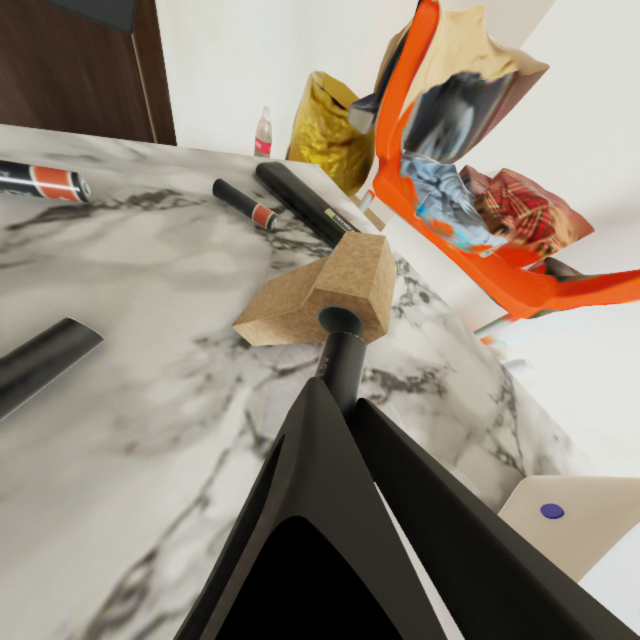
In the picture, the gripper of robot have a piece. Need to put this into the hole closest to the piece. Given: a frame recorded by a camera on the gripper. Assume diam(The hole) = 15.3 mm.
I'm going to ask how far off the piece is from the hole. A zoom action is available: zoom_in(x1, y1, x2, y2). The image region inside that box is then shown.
zoom_in(270, 290, 400, 420)
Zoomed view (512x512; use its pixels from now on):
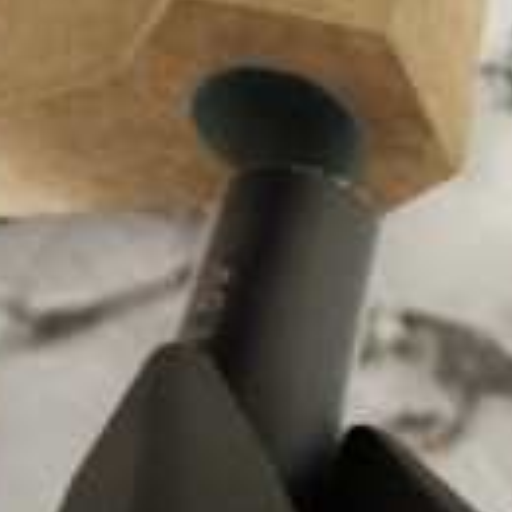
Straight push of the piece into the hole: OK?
No. Tilt the piece's rear end 8 degrees toward the viewer, pivoting on its leading end. Move the piece 0.005 m to the left and 0.001 m toward the viewer. Then push it straight in.
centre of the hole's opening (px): (273, 130)
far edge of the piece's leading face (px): (289, 236)
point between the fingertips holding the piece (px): (235, 451)
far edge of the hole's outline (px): (259, 178)
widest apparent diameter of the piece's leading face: 168 px
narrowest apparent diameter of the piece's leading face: 75 px
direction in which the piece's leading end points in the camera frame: [0.31, -0.81, 0.50]
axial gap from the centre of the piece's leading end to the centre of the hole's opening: 0.006 m
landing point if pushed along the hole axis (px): (318, 155)
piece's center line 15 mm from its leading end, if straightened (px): (253, 366)
